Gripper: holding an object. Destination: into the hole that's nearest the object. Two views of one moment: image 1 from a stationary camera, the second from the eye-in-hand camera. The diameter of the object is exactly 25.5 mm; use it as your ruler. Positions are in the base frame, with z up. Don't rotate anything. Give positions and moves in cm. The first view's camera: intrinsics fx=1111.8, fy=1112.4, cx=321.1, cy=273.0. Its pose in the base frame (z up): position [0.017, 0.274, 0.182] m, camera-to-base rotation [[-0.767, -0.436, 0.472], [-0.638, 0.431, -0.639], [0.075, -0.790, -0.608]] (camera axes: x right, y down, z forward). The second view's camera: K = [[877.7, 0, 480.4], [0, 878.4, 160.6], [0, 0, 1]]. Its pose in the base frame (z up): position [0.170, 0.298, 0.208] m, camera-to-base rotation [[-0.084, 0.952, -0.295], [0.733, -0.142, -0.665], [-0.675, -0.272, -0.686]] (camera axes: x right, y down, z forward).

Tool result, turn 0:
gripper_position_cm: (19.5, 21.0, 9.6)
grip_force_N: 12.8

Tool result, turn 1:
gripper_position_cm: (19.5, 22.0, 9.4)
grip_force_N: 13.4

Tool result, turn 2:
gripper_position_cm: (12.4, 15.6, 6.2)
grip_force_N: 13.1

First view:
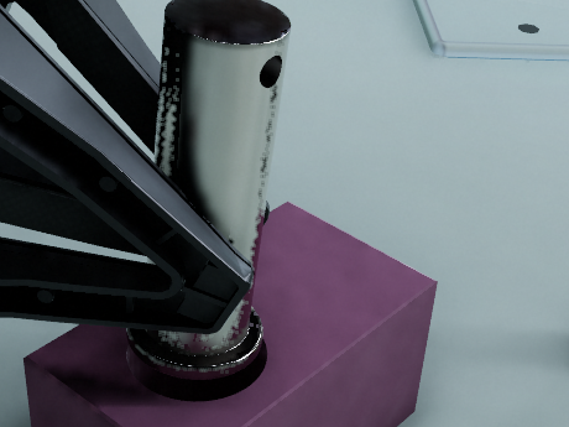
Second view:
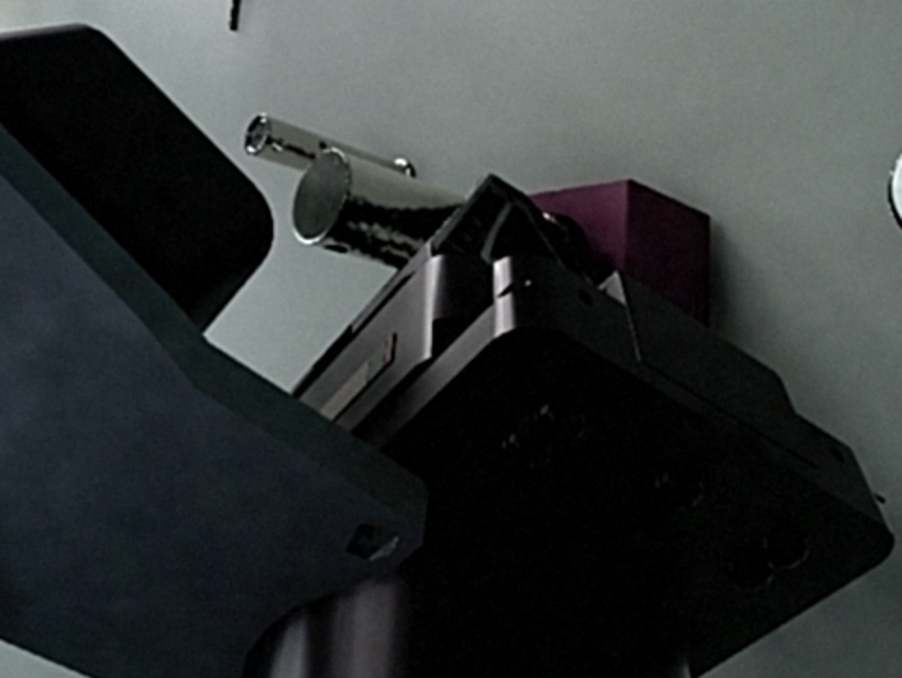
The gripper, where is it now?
(12.4, 15.6, 6.2)
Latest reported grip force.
13.1 N
